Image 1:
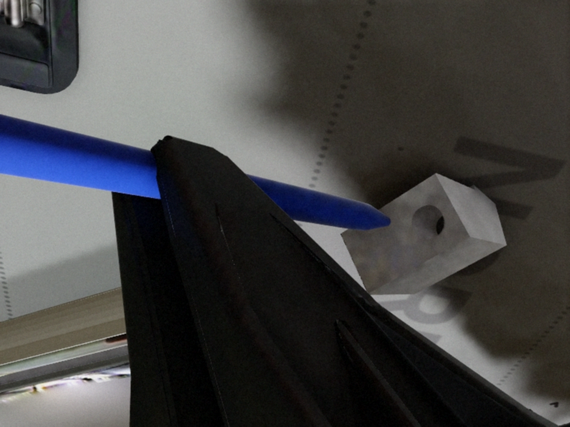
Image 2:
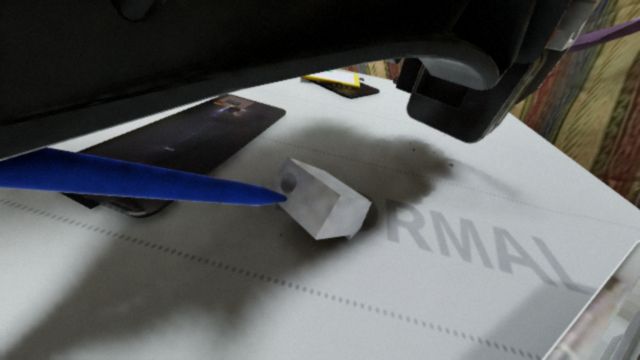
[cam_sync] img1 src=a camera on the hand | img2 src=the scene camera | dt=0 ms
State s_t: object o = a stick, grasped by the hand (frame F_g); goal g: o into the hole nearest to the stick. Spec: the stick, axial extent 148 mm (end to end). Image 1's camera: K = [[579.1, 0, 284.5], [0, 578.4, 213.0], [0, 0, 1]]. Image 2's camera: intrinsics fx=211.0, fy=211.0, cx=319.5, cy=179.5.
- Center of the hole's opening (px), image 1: (427, 222)
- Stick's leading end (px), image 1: (388, 221)
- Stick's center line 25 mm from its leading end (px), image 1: (334, 211)
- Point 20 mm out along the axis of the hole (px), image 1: (391, 213)
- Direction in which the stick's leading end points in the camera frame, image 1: [0.59, 0.10, 0.80]
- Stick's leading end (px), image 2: (286, 199)
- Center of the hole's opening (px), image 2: (288, 182)
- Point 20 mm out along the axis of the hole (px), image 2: (246, 173)
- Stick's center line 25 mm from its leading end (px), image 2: (222, 190)
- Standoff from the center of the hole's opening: 5.1 mm
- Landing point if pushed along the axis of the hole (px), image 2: (295, 200)
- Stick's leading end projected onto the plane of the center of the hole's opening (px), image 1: (397, 223)
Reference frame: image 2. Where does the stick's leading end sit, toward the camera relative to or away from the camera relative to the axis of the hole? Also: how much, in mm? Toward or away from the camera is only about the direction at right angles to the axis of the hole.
Toward, 4.9 mm
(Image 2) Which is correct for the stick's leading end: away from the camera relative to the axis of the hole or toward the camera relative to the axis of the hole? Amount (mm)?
Toward, 4.9 mm
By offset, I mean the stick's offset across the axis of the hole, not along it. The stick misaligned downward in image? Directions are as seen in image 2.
Yes
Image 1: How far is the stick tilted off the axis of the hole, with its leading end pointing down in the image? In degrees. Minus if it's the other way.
0
